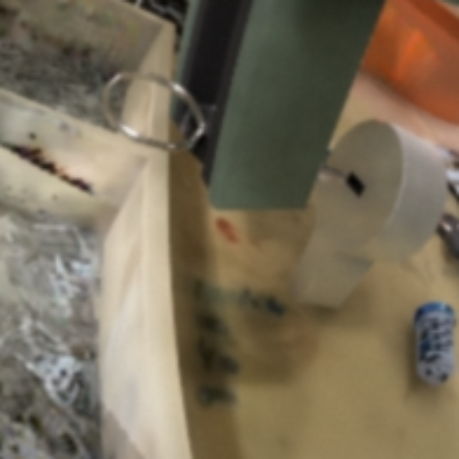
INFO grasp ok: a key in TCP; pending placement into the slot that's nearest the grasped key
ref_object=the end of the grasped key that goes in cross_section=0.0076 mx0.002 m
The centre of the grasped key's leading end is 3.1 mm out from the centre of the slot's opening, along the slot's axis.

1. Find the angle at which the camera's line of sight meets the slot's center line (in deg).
54°
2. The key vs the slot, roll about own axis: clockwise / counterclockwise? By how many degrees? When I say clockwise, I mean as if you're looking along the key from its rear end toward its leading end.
Hard to tell from this view: probably between 18° clockwise and 21° counterclockwise. A closer look or another angle would help.
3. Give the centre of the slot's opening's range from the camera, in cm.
14.7 cm
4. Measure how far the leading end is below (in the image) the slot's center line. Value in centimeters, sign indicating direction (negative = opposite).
-0.04
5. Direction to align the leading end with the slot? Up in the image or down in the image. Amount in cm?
Down, 0.04 cm
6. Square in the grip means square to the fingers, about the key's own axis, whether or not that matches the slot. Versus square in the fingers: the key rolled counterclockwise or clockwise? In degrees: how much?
Can't tell exactly from this view: somewhere between 23° clockwise and 16° counterclockwise. A closer look or another angle would help.
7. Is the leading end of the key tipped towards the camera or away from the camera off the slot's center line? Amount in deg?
Away, 11°
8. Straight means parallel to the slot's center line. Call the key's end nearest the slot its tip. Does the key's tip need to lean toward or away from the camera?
It needs to lean toward the camera.
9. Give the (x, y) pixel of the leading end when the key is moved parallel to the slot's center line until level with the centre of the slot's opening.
(352, 181)
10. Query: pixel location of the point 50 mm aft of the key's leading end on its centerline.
(204, 135)
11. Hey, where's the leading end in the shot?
(345, 179)
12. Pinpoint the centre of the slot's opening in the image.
(355, 184)
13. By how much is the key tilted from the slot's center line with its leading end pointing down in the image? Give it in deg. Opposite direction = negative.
-2
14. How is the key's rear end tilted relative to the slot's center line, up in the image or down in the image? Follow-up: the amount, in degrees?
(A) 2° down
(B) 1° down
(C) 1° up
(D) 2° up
A
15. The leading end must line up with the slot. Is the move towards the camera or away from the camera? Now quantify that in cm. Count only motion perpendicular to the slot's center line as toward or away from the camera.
Towards, 0.15 cm
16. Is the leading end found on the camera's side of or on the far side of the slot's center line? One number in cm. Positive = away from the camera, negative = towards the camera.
0.15
